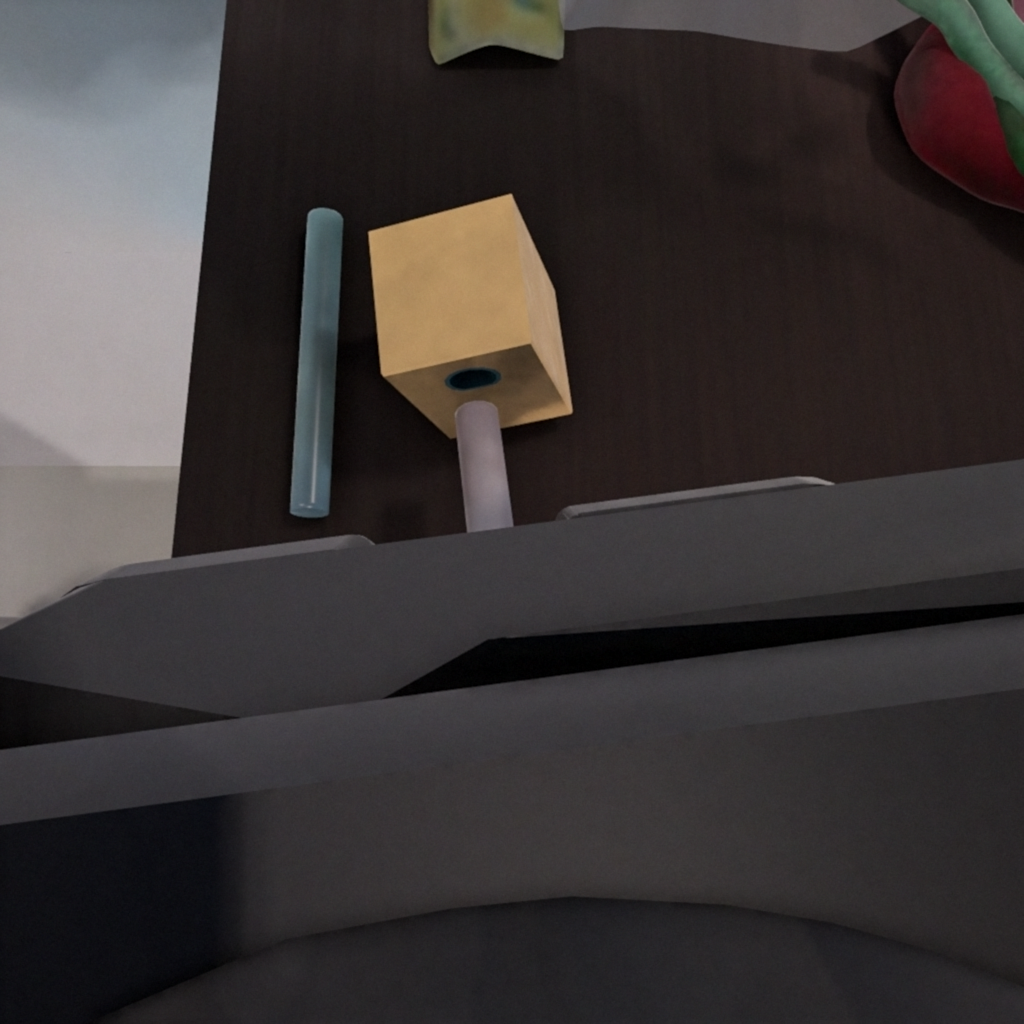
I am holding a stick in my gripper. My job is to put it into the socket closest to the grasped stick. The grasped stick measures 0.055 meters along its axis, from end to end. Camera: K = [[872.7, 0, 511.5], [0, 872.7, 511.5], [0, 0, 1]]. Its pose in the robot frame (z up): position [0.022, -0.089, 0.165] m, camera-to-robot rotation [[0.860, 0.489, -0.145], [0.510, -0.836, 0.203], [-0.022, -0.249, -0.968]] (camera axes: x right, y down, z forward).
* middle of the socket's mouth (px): (473, 379)
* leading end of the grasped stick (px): (476, 413)
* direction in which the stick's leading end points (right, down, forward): [-0.12, -0.87, 0.48]
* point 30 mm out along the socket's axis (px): (492, 541)
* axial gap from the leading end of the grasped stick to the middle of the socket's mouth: 7.2 mm
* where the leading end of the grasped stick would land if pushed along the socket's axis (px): (471, 376)
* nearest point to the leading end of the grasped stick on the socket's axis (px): (477, 416)
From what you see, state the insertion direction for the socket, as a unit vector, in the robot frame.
[-0.61, 0.79, 0.00]
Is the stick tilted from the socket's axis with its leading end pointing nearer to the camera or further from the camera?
further
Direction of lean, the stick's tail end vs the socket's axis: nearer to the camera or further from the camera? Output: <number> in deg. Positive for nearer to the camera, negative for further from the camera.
14
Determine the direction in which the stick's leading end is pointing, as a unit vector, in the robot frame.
[-0.60, 0.76, -0.25]
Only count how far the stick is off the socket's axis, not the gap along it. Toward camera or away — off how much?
1.6 mm toward the camera.
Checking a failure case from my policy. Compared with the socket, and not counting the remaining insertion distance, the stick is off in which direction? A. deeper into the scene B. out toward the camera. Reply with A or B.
B
